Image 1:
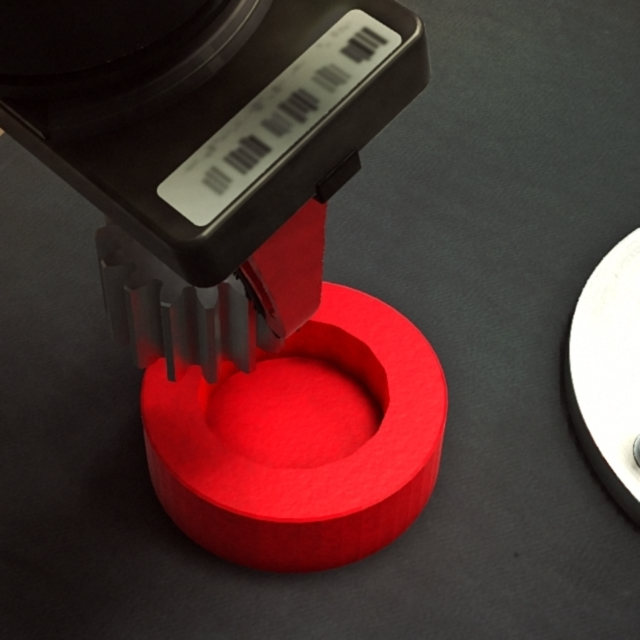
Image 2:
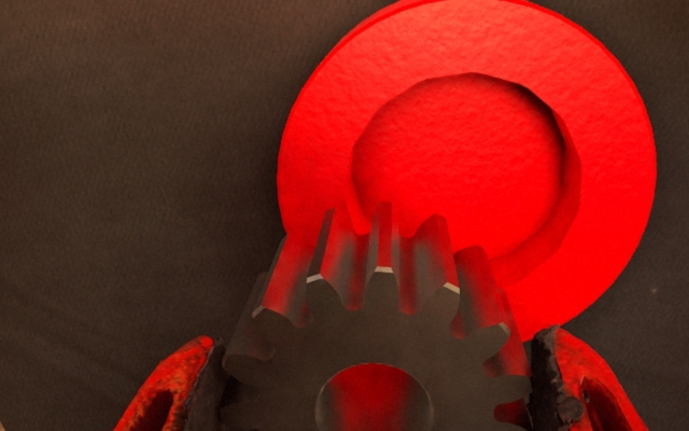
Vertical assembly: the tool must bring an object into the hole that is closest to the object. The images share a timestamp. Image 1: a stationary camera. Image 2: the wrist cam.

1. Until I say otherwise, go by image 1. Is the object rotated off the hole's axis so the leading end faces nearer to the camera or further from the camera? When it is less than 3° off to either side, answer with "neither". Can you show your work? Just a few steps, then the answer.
Leading end at (202, 309)
10 mm back along its center line: (200, 279)
If it were straight, that would be at (200, 279)
The difference has a component of 0.4 px nearer to the camera
At about 3.39 px/mm, that's 0.4 / 3.39 = 0.1 mm
Its back end leans asin(0.1 / 10) = 1° that way, so its leading end points further from the camera
Answer: neither

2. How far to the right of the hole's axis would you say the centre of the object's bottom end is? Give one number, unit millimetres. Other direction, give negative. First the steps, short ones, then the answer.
Leading end at (202, 309), hole at (294, 390)
Gap along the axis ≈ 27.0 mm
Pushed straight in, it lands at (207, 385)
Its miss has a component of 86.1 px to the left
Scale that way ≈ 4.22 px/mm
Offset = 86.1 / 4.22 = 20.4 mm
Answer: -20.4

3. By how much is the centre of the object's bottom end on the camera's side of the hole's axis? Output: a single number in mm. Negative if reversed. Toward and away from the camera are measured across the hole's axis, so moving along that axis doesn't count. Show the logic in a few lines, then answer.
Image 1: leading end at (202, 309), hole at (294, 390)
Image 2: leading end at (378, 320), hole at (461, 190)
Let g be the gap along the axis, d the offset away from image 1's camera, and s the offset to the right in image 1
s ≈ -20.4 mm
In image 1 it looks 17.9 mm out along the axis: 0.62 g + 0.79 d + 0.04 s = 17.9
In image 2 it looks 18.1 mm out along the axis: 0.32 g - 0.76 d - 0.56 s = 18.1
Solving: g = 26.9 mm, d = 2.6 mm
Answer: -2.6
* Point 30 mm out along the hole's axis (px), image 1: (294, 306)
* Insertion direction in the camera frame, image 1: [-0.02, 0.66, 0.75]
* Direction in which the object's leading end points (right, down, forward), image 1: [-0.03, 0.65, 0.76]
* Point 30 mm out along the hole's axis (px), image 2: (475, 252)
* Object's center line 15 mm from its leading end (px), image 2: (376, 370)
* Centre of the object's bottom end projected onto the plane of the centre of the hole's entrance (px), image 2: (383, 255)

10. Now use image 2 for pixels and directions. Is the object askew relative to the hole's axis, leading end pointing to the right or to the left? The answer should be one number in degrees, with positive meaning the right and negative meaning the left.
-1
